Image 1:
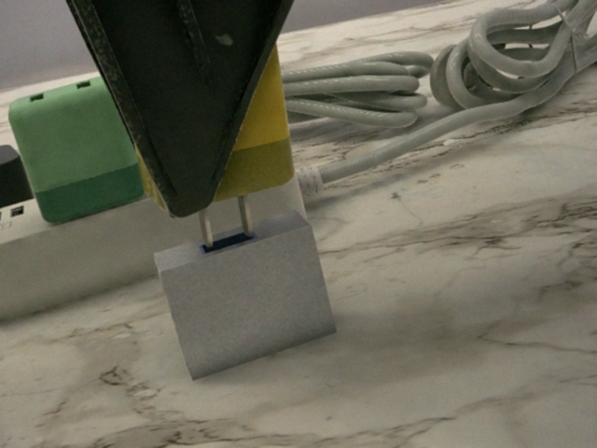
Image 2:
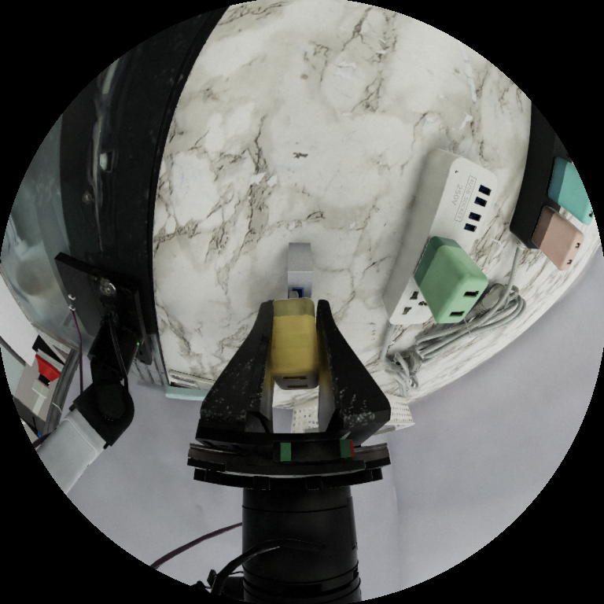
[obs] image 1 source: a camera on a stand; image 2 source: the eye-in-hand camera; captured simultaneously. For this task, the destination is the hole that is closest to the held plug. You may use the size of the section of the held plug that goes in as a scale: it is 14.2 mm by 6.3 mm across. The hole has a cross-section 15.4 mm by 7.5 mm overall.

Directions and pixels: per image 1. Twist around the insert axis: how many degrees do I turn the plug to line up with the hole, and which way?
6.8°, clockwise
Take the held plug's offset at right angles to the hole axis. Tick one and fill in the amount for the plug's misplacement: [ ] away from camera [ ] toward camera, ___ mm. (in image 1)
Toward camera, 2 mm
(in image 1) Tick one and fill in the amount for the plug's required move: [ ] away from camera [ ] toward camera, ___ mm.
Away from camera, 2 mm
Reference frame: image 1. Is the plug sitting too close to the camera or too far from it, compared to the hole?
Too close
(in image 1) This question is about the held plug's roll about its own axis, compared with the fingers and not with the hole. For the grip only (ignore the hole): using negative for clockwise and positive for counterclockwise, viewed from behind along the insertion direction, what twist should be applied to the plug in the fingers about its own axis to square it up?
-6.1°
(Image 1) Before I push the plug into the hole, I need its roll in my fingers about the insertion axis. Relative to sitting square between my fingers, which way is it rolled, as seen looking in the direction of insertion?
Counterclockwise
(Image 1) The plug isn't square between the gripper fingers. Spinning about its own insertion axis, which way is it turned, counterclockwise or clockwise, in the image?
counterclockwise
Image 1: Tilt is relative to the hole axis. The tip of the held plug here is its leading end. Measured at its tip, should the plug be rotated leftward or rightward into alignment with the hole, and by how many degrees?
Rightward, 5.3°
